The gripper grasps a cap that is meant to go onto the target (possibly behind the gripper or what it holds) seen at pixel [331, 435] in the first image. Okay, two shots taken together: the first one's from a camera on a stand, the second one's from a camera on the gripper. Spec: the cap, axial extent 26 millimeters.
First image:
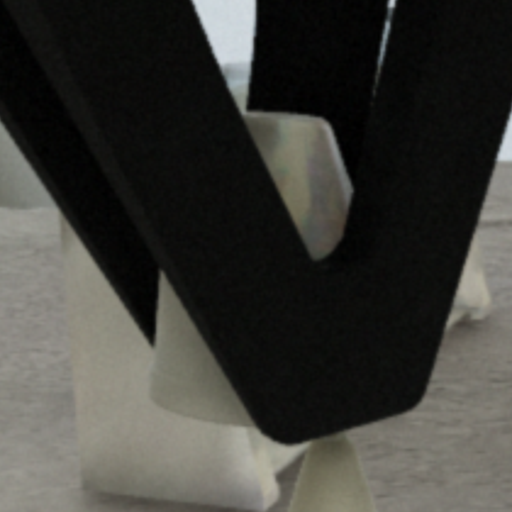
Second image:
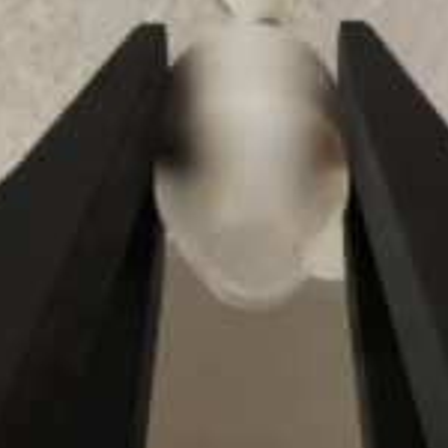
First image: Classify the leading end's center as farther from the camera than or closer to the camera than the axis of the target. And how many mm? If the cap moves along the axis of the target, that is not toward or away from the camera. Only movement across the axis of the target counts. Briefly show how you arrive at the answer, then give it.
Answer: The first image: leading end at (251, 402), target at (331, 435)
The second image: leading end at (249, 104), target at (265, 28)
Let g be the gap along the axis, d the offset away from the first image's camera, and s the offset to the right in the first image
s ≈ -7.3 mm
In the first image it looks 3.2 mm out along the axis: 0.95 g + 0.32 d + 0.01 s = 3.2
In the second image it looks -2.7 mm across the axis (right is positive): -0.88 d + 0.47 s = -2.7
Solving: g = 3.7 mm, d = -0.8 mm
So: 0.8 mm closer

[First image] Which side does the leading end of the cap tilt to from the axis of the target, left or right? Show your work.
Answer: Leading end at (251, 402)
20 mm back along its center line: (272, 182)
If it were straight, that would be at (242, 184)
The difference has a component of 29.4 px right
At about 11.41 px/mm, that's 29.4 / 11.41 = 2.6 mm
Its tail end leans asin(2.6 / 20) = 7° that way, so its leading end points left
So: Left

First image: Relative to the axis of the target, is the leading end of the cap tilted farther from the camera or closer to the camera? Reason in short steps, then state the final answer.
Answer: If it were straight, the cap would be seen about 72° from end-on
It's seen about 77° from end-on
Its tail end leans 77 - 72 = 5° farther from the camera, so its leading end points closer to the camera
So: Closer

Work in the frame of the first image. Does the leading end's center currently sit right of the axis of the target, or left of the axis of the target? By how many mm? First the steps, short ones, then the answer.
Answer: Leading end at (251, 402), target at (331, 435)
Gap along the axis ≈ 3.8 mm
Pushed straight on, it lands at (253, 441)
Its miss has a component of 78.4 px left
Scale that way ≈ 10.81 px/mm
Offset = 78.4 / 10.81 = 7.3 mm
So: 7.3 mm left

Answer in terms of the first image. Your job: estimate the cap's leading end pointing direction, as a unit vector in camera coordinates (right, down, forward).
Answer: [-0.06, 0.94, 0.33]

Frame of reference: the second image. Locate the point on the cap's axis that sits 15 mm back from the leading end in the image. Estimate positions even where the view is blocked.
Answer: (252, 188)

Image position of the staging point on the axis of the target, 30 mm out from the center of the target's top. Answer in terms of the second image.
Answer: (288, 242)

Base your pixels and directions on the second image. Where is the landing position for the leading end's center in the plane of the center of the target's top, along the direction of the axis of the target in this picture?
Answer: (247, 82)
